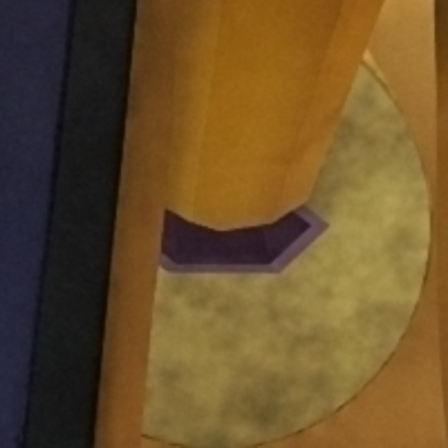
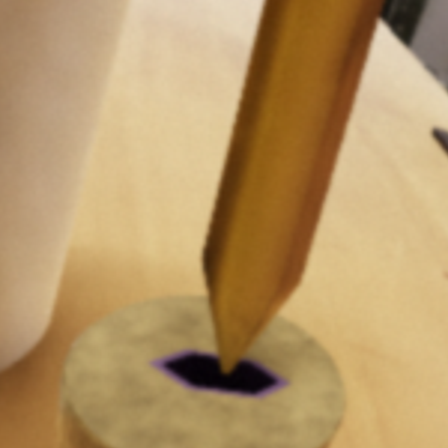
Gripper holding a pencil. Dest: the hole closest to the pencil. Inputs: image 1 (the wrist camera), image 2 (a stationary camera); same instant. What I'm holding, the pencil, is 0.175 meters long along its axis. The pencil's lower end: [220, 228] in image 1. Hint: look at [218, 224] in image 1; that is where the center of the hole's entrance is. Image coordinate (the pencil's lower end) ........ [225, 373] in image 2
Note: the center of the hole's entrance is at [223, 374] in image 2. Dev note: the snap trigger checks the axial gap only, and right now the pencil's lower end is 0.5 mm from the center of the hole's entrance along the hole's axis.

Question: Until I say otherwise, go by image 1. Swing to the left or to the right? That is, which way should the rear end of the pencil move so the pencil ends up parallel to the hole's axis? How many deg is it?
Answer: Left, 1°
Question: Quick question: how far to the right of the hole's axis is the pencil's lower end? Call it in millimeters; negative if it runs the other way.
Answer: 0.2
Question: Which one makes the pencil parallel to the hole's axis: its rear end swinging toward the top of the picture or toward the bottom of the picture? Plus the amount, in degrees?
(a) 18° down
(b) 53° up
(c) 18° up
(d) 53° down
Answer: a
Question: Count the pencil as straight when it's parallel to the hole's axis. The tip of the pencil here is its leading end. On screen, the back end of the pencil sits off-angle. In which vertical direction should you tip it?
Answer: Down
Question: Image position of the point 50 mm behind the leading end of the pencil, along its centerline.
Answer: [245, 114]
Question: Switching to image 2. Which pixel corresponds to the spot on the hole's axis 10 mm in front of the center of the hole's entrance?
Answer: [239, 320]
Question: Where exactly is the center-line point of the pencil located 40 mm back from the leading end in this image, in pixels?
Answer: [304, 81]
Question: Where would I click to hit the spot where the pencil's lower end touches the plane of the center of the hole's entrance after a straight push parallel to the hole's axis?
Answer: [224, 375]
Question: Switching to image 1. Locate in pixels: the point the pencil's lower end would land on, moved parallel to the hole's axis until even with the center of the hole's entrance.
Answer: [220, 227]
